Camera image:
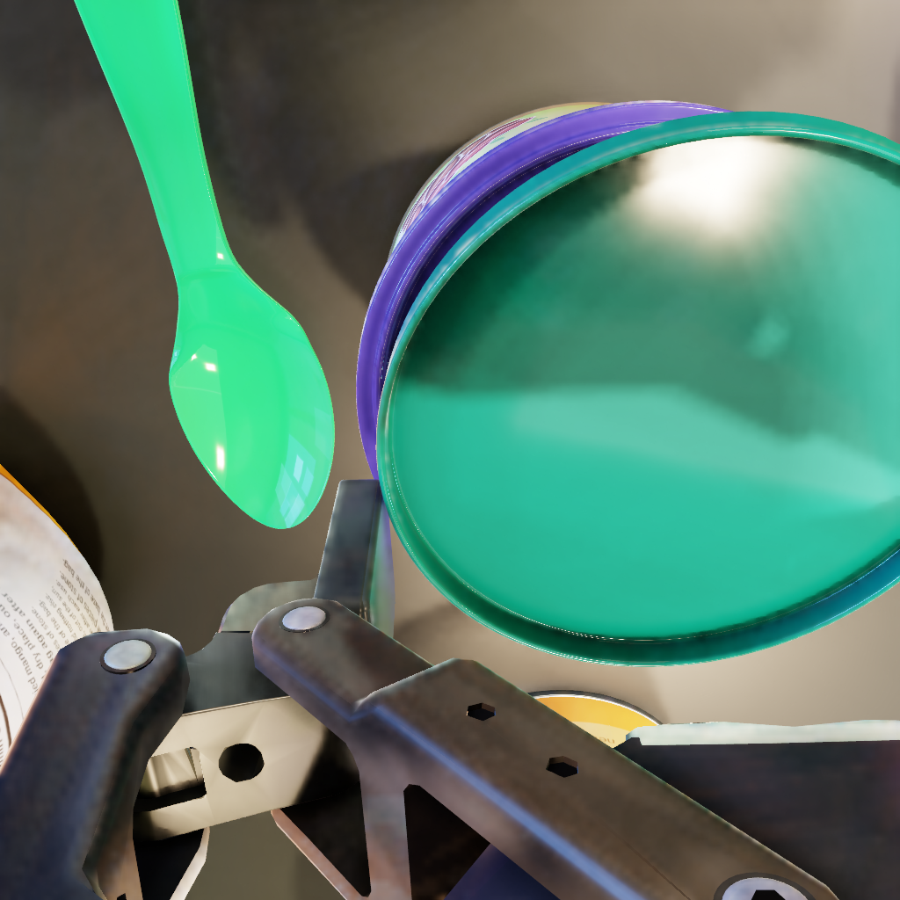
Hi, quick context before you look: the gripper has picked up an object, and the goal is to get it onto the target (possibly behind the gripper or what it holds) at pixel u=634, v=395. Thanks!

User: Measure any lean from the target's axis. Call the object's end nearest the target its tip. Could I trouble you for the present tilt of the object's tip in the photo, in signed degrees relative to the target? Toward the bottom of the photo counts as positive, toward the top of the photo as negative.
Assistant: -10°

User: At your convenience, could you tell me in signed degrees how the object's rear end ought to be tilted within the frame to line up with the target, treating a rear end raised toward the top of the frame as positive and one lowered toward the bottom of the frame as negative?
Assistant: +10°

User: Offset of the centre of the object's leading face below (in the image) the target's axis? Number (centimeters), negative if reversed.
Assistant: -0.4

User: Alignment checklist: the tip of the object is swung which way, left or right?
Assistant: right

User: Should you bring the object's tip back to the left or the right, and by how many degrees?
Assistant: The left, 3°

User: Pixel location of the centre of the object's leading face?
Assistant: (688, 416)

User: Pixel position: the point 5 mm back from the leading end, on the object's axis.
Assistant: (695, 435)

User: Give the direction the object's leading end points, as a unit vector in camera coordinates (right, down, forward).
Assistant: [-0.01, -0.58, 0.81]

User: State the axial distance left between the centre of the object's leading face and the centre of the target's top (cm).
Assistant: 1.7 cm

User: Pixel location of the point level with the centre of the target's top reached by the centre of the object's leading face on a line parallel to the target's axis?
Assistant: (659, 372)

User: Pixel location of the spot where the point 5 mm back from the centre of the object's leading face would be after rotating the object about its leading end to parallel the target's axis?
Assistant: (698, 430)
